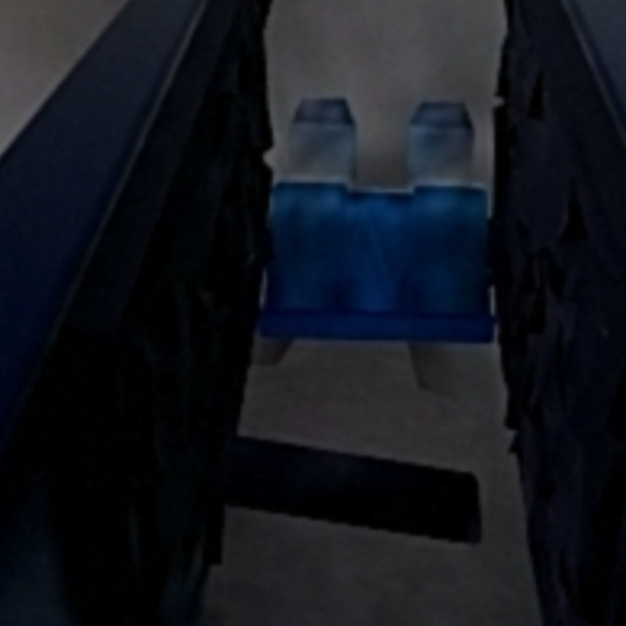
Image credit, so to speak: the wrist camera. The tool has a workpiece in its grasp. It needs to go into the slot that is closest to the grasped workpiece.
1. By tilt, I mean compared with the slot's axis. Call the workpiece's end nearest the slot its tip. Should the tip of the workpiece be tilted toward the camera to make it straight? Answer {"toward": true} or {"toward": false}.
{"toward": false}
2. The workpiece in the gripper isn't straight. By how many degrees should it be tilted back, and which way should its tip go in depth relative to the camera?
8°, tip away from the camera
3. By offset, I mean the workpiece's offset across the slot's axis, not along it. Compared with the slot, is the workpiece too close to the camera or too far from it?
Too far
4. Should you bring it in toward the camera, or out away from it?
In toward the camera
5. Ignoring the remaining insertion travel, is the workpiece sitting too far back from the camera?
Yes.
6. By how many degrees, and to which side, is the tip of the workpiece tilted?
8° to the right
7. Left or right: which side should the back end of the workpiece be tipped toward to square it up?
Right
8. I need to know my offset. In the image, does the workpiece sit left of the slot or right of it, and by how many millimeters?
Right of it, 1.5 mm
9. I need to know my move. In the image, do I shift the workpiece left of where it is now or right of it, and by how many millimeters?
Left of it, 1.5 mm
